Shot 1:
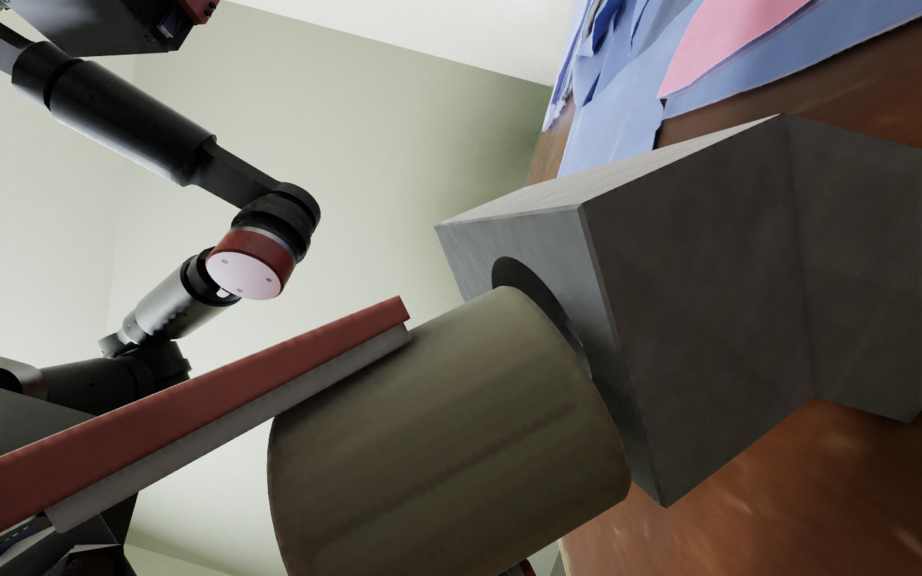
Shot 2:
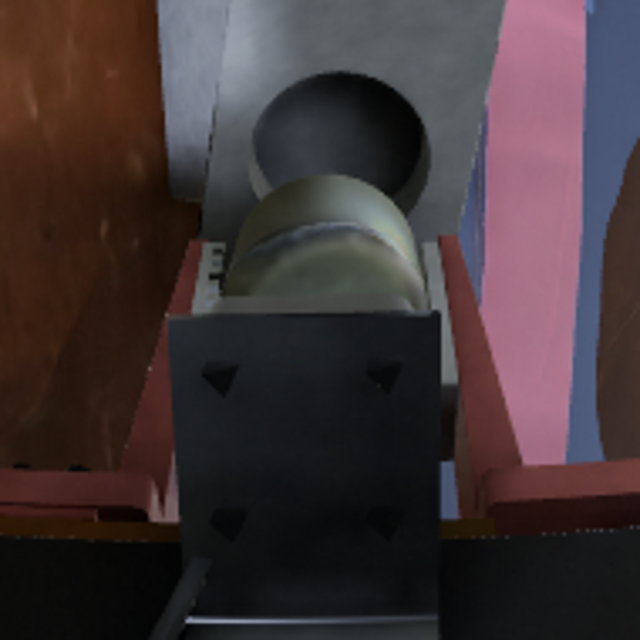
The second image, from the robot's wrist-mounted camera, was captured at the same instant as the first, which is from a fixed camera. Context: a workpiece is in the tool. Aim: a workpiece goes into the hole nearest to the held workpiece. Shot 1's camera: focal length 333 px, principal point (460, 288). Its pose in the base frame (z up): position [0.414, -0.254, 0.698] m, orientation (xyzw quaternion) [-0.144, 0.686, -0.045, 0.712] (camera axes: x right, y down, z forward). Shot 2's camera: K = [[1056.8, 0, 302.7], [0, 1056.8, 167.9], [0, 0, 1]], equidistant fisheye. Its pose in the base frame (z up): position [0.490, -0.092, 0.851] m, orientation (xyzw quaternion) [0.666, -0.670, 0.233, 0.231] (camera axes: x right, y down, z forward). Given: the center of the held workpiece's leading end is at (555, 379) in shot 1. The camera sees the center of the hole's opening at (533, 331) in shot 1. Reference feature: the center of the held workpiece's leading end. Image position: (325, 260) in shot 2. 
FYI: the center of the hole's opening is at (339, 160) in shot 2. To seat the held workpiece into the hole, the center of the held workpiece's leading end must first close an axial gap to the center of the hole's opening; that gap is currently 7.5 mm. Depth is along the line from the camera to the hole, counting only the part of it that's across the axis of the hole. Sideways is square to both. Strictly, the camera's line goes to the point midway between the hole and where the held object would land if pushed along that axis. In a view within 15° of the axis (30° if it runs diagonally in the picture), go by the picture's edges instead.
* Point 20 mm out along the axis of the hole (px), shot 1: (459, 371)
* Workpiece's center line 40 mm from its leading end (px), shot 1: (343, 493)
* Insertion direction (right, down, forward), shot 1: [0.88, -0.42, 0.22]
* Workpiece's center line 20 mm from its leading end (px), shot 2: (324, 291)
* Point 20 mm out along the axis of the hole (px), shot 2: (341, 193)
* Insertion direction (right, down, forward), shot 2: [0.01, -0.32, 0.95]
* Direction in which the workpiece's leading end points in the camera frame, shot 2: [0.03, -0.22, 0.98]
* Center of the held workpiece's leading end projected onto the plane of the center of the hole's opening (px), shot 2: (325, 246)
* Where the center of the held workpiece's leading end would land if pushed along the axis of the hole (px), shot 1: (589, 359)
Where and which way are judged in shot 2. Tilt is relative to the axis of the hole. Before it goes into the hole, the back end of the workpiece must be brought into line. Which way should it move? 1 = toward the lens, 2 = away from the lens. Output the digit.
2
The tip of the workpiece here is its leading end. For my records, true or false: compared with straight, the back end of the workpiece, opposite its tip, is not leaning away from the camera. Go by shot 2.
True
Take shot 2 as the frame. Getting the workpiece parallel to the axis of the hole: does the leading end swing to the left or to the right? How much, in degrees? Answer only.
Left, 1°
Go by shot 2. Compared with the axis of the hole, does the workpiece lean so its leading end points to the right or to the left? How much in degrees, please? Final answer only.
Right, 1°
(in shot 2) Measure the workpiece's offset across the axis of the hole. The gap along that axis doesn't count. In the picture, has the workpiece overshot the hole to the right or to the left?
It has overshot to the left.
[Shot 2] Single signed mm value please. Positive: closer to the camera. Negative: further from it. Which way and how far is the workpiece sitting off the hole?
-19.5
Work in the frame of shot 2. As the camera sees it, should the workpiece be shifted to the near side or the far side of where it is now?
the near side
